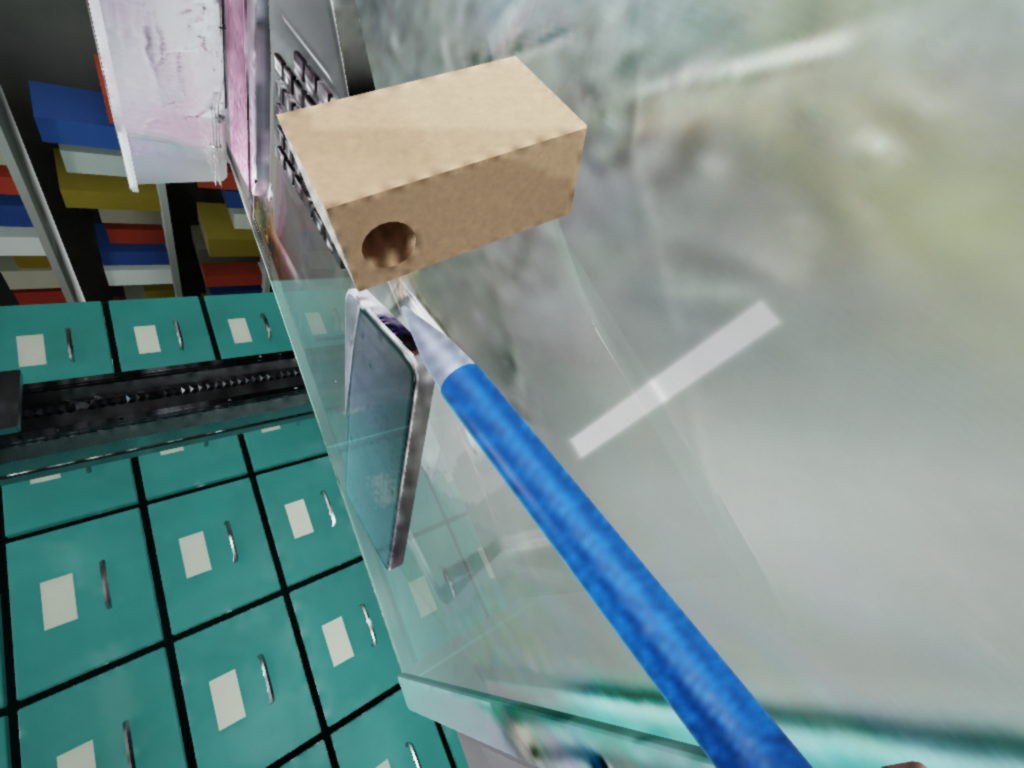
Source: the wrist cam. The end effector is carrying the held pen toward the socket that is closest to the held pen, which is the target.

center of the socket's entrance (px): (389, 245)
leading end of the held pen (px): (403, 307)
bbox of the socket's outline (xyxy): [361, 221, 416, 267]
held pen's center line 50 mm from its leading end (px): (561, 509)
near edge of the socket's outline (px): (378, 225)
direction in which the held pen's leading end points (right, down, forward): [-0.58, -0.67, 0.46]
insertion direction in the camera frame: [-0.49, -0.77, 0.40]
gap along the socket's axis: 21.5 mm
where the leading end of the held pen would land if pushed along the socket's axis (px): (364, 238)
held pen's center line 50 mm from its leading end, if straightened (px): (531, 537)
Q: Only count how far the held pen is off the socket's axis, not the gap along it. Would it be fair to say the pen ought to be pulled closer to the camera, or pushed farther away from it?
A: pushed
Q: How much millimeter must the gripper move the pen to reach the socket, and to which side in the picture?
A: 4.0 mm to the right
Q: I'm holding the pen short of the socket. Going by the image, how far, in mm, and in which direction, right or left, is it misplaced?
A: 4.0 mm, left
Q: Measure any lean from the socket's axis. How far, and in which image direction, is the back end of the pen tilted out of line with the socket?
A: 7° to the right
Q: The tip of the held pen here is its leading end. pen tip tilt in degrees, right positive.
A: -7
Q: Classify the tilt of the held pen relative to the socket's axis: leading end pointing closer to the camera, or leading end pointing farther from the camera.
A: farther
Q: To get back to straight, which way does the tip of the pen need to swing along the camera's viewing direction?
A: Toward the camera
